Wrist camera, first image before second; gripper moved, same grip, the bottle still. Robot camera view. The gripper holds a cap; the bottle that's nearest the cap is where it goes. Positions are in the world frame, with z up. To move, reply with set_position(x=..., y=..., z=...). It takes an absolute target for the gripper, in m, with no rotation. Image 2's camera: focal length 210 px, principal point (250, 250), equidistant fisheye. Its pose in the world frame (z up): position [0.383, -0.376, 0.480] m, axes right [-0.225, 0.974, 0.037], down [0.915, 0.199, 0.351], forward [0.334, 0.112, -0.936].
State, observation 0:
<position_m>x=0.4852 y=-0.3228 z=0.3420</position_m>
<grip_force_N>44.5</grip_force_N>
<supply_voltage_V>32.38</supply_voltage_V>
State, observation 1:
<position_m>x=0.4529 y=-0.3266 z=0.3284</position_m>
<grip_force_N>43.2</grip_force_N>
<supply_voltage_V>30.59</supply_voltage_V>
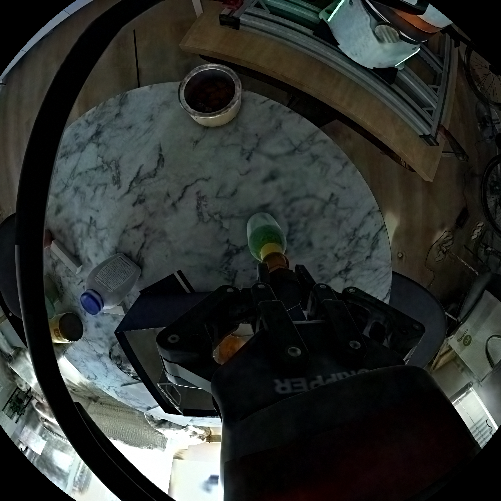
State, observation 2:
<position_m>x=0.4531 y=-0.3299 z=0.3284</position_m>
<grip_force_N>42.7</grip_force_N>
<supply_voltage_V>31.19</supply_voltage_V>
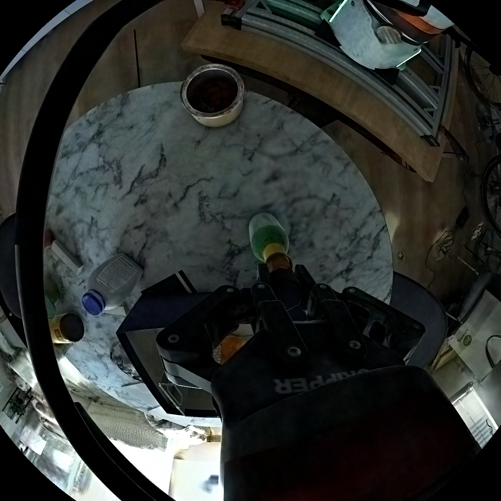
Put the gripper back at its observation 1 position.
set_position(x=0.4529, y=-0.3266, z=0.3284)

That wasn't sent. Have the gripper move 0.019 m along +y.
set_position(x=0.4531, y=-0.3109, z=0.3284)
